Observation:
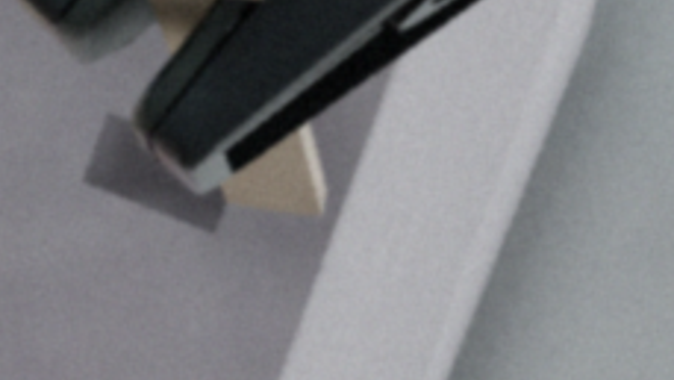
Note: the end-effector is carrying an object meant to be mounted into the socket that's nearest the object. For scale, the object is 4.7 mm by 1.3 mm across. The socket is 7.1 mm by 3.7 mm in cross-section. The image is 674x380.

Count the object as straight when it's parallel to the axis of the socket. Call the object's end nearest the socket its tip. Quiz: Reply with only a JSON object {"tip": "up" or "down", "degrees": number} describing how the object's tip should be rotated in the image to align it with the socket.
{"tip": "up", "degrees": 9}
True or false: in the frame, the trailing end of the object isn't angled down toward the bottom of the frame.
True
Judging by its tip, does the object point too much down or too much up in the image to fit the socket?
down
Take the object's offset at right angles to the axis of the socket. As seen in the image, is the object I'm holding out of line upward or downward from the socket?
downward
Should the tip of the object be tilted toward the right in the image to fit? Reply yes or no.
yes
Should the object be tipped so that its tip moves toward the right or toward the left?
Its tip should move toward the right.
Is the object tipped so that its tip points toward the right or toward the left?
Its tip points toward the left.
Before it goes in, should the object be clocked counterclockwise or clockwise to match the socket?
clockwise
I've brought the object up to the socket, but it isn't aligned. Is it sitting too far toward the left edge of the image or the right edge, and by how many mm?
The right edge, 6.9 mm
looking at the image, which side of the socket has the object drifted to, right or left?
right
